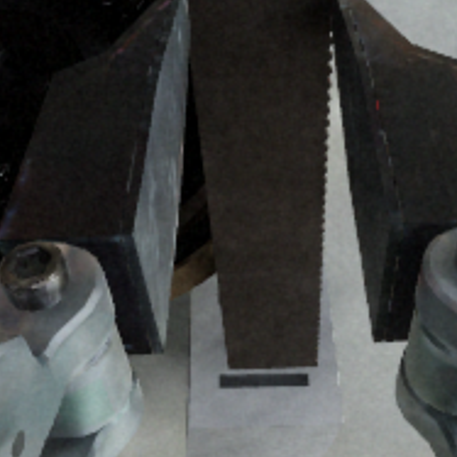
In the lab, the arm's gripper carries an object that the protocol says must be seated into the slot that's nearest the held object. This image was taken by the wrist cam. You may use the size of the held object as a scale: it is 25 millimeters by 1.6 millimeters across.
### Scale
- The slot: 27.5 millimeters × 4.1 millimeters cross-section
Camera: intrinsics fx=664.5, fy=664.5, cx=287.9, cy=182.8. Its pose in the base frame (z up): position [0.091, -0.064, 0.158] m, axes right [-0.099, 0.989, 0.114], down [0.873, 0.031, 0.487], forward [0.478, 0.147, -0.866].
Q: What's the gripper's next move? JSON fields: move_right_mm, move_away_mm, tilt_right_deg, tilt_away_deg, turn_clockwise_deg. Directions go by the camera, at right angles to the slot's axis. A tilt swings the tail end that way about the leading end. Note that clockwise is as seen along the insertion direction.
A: {"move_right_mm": -1.3, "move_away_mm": 2.4, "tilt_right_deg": 10, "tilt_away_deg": -7, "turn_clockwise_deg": -2}
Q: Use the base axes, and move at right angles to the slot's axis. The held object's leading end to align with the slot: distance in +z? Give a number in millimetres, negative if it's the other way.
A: -2.4
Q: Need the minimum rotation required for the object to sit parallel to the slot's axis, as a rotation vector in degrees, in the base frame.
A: [-3, 10, -7]
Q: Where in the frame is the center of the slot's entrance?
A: x=264, y=380
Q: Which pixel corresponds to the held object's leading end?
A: x=273, y=366
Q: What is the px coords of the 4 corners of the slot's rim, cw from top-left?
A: x=218, y=374, x=308, y=373, x=309, y=386, x=218, y=388
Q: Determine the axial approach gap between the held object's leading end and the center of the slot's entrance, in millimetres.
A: 18.7
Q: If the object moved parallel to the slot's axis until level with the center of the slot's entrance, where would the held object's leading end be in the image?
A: x=265, y=389
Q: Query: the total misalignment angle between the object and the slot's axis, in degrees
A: 13
